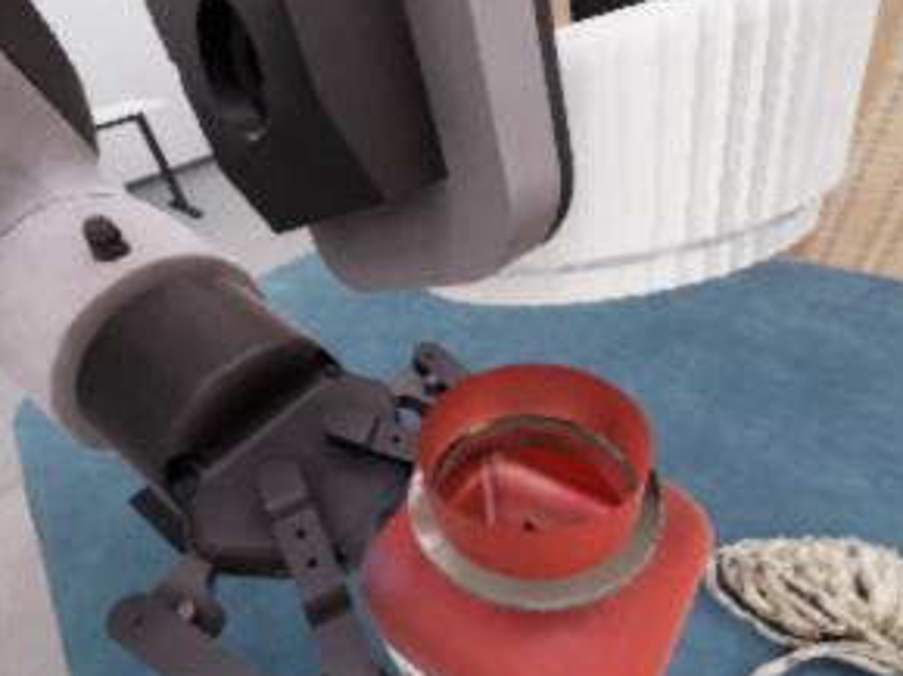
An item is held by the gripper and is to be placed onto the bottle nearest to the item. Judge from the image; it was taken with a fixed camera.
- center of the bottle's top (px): [528, 484]
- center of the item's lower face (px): [588, 238]
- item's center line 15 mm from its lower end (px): [581, 74]
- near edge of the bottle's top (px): [520, 606]
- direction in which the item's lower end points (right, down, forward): [0.23, 0.83, 0.51]
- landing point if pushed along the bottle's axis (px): [570, 480]
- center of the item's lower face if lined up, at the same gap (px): [523, 248]
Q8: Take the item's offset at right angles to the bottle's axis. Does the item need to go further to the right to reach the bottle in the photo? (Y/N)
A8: N
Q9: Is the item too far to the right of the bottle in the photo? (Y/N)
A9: Y
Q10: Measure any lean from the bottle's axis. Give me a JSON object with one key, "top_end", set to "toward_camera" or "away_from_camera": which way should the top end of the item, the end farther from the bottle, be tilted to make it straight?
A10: {"top_end": "toward_camera"}
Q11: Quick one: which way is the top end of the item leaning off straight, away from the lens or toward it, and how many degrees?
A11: Away from the lens, 9.8°
